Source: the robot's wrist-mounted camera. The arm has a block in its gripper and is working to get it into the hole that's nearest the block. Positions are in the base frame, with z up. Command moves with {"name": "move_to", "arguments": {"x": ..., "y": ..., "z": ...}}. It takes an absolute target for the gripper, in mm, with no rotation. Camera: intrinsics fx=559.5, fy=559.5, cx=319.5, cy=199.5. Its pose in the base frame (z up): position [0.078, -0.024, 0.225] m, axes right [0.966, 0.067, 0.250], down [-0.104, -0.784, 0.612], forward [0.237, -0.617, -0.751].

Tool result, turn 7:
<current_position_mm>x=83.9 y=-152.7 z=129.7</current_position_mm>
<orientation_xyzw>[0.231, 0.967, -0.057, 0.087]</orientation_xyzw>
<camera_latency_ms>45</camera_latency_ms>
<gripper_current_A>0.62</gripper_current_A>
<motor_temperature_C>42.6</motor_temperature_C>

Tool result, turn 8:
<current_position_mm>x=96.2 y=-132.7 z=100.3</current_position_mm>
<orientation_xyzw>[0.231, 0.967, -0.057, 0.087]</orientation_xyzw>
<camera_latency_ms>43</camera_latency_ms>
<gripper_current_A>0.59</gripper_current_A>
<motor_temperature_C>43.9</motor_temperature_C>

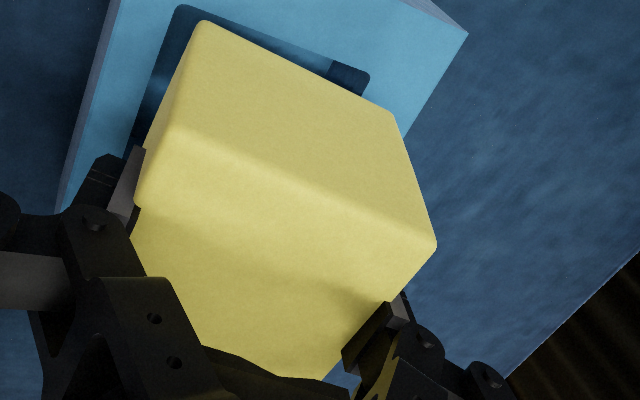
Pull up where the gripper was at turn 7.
x=83.9 y=-152.7 z=129.7
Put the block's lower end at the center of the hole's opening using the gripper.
{"name": "move_to", "arguments": {"x": 93.0, "y": -130.0, "z": 90.4}}
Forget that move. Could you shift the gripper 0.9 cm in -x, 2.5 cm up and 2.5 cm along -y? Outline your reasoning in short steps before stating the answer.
Now at x=96.2 y=-132.7 z=100.3
Move by x=-9.0 y=-25.0 z=25.0
x: 96.2 - 9.0 = 87.2
y: -132.7 - 25.0 = -157.7
z: 100.3 + 25.0 = 125.3
Final answer: {"name": "move_to", "arguments": {"x": 87.2, "y": -157.7, "z": 125.3}}
